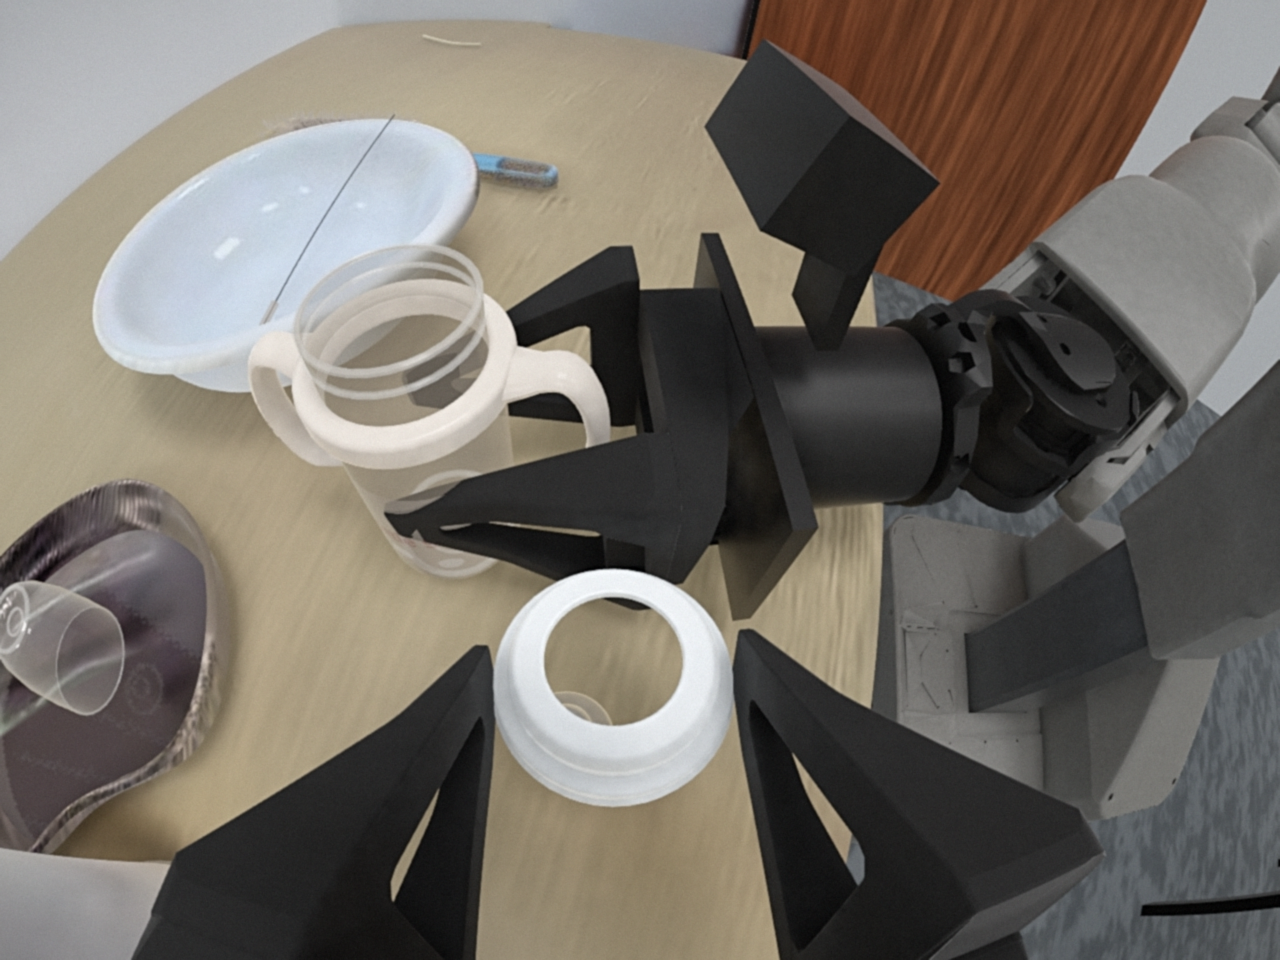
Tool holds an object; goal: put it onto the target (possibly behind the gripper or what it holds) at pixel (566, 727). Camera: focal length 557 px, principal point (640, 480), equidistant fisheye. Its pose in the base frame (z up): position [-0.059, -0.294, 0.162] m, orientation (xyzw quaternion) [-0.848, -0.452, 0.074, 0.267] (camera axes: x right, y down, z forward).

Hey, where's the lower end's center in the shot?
(613, 688)
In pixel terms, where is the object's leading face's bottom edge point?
(611, 806)
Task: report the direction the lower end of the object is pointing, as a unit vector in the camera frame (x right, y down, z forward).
[-0.05, 0.58, 0.81]
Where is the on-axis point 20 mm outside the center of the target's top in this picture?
(565, 716)
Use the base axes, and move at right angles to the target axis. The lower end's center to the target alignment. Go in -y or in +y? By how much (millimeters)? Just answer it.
-y, 12.8 mm
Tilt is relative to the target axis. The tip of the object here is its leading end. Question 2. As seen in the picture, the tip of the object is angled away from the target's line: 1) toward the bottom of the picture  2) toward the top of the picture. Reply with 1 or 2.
1
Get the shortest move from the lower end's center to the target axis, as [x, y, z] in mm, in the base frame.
[0.9, -12.8, 0.0]
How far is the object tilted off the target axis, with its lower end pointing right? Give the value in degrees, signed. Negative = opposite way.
+4
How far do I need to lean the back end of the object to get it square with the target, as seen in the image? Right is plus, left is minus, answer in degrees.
4°
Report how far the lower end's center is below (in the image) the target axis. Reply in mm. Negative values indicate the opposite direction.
-8.2
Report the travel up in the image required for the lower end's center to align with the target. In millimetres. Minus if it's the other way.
-8.2
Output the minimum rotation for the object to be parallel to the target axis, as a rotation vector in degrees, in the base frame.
[-1, 5, 0]
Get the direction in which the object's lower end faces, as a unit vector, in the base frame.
[0.09, 0.02, -1.00]
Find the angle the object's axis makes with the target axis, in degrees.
5°
